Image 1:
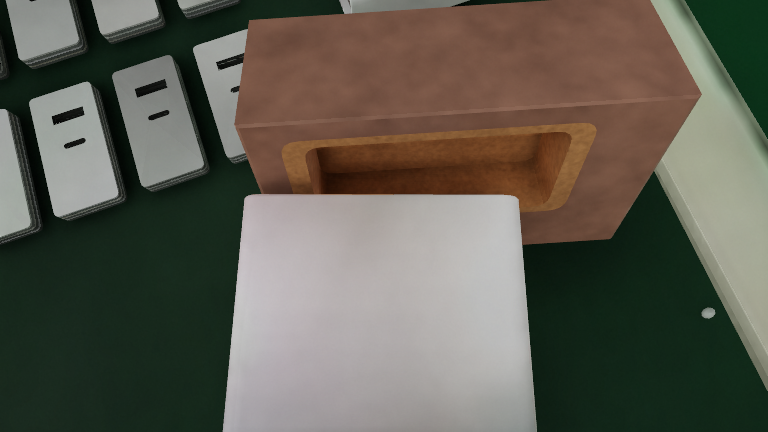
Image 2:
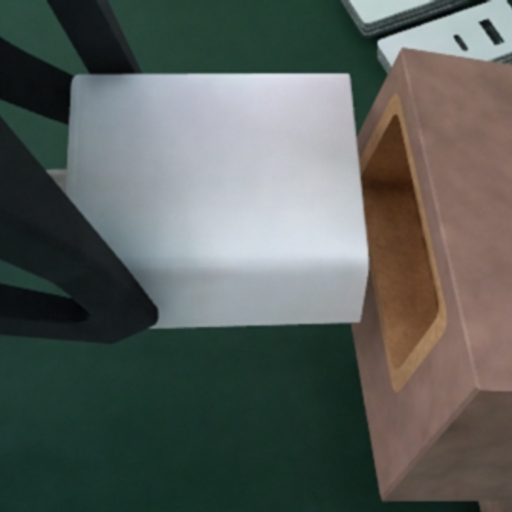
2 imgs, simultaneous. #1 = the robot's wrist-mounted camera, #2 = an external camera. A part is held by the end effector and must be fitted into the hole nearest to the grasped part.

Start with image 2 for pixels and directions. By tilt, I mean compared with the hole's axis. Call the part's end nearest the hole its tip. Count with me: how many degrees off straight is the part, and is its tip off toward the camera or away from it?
14.2 degrees, toward the camera.

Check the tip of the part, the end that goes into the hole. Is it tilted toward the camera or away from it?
Toward the camera

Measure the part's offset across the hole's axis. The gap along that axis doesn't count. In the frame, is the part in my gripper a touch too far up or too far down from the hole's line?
up

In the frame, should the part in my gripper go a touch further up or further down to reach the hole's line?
down

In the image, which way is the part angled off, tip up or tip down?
Tip up

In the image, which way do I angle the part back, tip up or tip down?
Tip down

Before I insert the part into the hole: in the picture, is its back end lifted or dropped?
Dropped

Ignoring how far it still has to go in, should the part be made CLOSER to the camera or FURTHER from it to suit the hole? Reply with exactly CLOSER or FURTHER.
CLOSER

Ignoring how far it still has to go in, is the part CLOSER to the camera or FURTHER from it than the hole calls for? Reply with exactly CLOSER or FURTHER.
FURTHER

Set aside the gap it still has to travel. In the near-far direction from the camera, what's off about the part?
It's too far from the camera.
